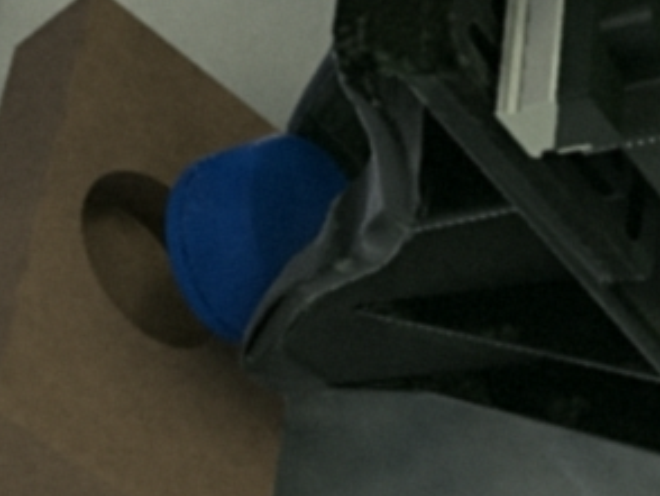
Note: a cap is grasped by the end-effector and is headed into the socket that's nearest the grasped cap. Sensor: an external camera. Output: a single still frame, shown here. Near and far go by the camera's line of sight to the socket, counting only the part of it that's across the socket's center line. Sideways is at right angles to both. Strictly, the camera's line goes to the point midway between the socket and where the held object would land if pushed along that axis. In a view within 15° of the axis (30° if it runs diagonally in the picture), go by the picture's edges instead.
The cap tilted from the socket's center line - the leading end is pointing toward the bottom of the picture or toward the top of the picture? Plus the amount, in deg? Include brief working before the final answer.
Leading end at (231, 250)
10 mm back along its center line: (281, 235)
If it were straight, that would be at (277, 221)
The difference has a component of 14.2 px toward the bottom of the picture
At about 6.72 px/mm, that's 14.2 / 6.72 = 2.1 mm
Its rear end leans asin(2.1 / 10) = 12° that way, so its leading end points toward the top of the picture
=> up, 12°
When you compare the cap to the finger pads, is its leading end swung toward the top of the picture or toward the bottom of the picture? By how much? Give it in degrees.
0°
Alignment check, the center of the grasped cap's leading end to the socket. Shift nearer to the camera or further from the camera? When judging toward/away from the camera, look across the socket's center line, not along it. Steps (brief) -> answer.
Leading end at (231, 250), socket at (157, 258)
Gap along the axis ≈ 8.9 mm
Pushed straight in, it lands at (192, 276)
Its miss has a component of 19.3 px further from the camera
Scale that way ≈ 3.96 px/mm
Offset = 19.3 / 3.96 = 4.9 mm
=> nearer
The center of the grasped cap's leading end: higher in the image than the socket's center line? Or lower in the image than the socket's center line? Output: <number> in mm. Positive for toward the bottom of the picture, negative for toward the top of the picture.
5.1
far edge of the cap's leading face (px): (281, 219)
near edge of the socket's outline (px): (104, 292)
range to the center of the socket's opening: 35.2 cm
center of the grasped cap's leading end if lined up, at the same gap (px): (196, 232)
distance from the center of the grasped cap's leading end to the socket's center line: 7.1 mm
